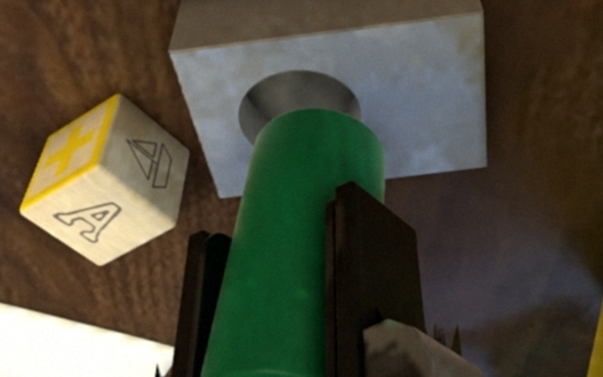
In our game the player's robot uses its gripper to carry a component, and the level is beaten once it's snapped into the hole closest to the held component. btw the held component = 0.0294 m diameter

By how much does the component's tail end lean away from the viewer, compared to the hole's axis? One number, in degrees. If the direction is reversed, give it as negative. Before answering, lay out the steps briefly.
If it were straight, the component would be seen about 45° from end-on
It's seen about 46° from end-on
Its tail end leans 46 - 45 = 1° away from the viewer, so its leading end points toward the viewer
Answer: 1
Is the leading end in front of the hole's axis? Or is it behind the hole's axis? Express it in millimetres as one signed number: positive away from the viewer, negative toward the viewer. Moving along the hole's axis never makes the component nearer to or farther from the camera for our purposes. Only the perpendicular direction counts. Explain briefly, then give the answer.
Leading end at (319, 154), hole at (300, 118)
Gap along the axis ≈ 19.4 mm
Pushed straight in, it lands at (319, 97)
Its miss has a component of 20.2 px toward the viewer
Scale that way ≈ 3.05 px/mm
Offset = 20.2 / 3.05 = 6.6 mm
Answer: -6.6
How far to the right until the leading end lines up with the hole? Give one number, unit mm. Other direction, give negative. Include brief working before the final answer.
Leading end at (319, 154), hole at (300, 118)
Gap along the axis ≈ 19.4 mm
Pushed straight in, it lands at (319, 97)
Its miss has a component of 18.8 px to the right
Scale that way ≈ 4.07 px/mm
Offset = 18.8 / 4.07 = 4.6 mm
Answer: -4.6
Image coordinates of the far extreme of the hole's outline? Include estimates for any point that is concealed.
(300, 161)
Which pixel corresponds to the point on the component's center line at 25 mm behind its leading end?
(307, 246)
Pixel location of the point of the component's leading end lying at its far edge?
(319, 198)
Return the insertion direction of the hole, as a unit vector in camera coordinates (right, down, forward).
[-0.04, -0.61, 0.79]
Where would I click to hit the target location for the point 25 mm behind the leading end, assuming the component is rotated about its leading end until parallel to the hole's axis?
(320, 245)
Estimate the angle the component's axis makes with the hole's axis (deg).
6 deg
